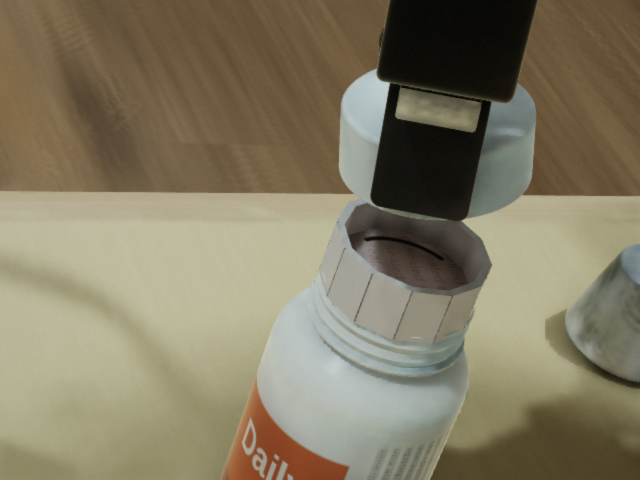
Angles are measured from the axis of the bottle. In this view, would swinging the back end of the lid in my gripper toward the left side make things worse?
Yes

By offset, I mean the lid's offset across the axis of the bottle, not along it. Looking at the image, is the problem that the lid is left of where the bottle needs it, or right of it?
It's left of it.

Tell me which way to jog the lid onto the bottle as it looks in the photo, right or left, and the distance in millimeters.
Right, 2 millimeters

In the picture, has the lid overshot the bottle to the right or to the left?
It has overshot to the left.

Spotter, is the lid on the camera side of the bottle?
Yes
